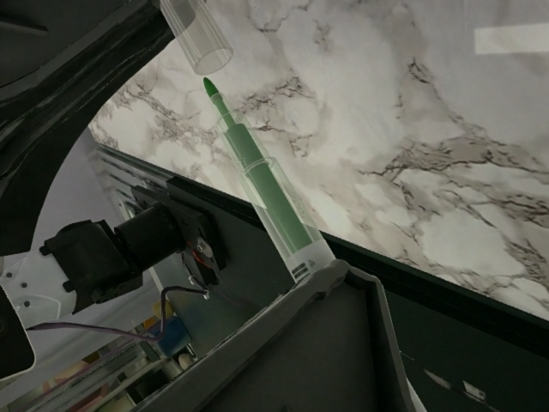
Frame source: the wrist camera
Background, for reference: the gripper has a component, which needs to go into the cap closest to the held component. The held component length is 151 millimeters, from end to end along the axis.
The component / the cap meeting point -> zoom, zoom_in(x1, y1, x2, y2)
zoom_in(130, 10, 290, 170)
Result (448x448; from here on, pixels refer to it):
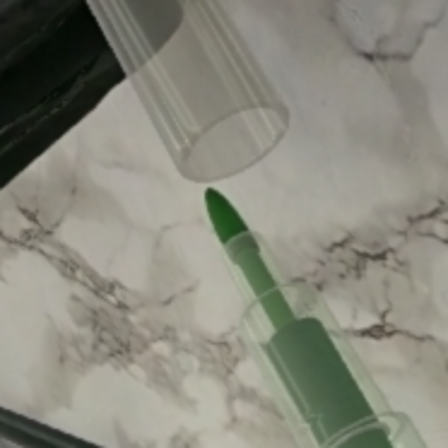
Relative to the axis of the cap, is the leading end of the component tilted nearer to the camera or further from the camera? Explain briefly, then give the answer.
Leading end at [207, 188]
20 mm back along its center line: [316, 375]
If it were straight, that would be at [321, 384]
The difference has a component of 8.2 px nearer to the camera
At about 3.59 px/mm, that's 8.2 / 3.59 = 2.3 mm
Its back end leans asin(2.3 / 20) = 7° that way, so its leading end points further from the camera
=> further
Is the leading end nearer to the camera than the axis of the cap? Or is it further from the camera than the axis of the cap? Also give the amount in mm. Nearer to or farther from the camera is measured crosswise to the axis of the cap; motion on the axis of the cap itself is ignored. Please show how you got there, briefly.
Leading end at [207, 188], cap at [235, 142]
Gap along the axis ≈ 0.6 mm
Pushed straight in, it lands at [204, 182]
Its miss has a component of 18.0 px further from the camera
Scale that way ≈ 5.61 px/mm
Offset = 18.0 / 5.61 = 3.2 mm
=> further, 3.2 mm
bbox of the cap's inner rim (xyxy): [189, 108, 280, 175]
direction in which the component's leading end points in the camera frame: [-0.48, -0.84, 0.26]
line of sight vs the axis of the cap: 63°
